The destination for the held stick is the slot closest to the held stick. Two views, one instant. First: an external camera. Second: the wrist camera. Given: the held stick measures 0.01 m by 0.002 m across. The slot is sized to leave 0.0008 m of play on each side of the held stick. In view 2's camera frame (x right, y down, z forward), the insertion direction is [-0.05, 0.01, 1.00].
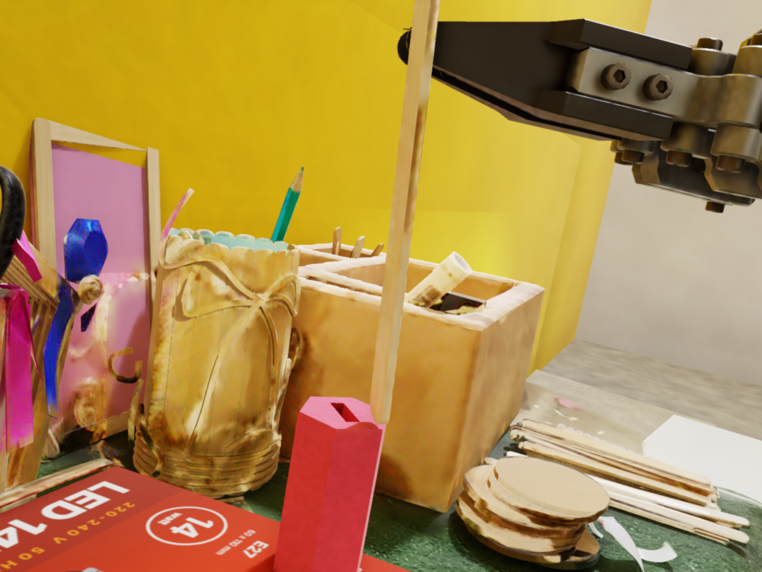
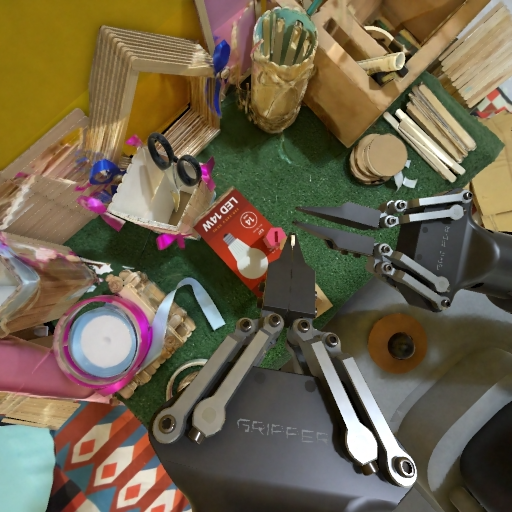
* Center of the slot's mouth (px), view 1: (344, 412)
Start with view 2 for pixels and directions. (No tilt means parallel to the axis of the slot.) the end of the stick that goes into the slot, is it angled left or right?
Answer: right
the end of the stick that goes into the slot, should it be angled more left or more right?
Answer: left
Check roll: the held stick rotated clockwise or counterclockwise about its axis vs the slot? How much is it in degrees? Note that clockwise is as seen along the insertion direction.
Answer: 7° clockwise
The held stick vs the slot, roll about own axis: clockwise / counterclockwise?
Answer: Clockwise
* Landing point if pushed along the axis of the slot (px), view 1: (377, 427)
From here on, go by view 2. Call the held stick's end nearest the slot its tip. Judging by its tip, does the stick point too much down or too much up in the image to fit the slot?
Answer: up
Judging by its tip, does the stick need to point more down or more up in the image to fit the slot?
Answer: down
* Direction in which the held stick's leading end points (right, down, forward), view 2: [0.04, -0.04, 1.00]
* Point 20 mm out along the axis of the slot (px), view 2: (278, 235)
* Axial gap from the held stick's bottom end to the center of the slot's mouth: 1.8 mm
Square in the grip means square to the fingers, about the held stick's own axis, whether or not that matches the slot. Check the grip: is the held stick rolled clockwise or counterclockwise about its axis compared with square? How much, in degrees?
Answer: 3° counterclockwise
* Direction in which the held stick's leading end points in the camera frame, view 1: [-0.11, 0.96, 0.25]
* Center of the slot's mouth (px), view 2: (276, 236)
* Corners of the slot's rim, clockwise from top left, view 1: (329, 402), (343, 403), (360, 422), (346, 421)
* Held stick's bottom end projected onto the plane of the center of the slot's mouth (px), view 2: (280, 244)
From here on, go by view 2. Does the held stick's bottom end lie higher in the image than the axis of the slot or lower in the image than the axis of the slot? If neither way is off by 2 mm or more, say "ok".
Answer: Lower
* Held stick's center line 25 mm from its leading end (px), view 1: (390, 314)
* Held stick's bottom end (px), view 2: (281, 244)
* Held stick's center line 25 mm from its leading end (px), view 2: (282, 244)
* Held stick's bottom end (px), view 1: (378, 420)
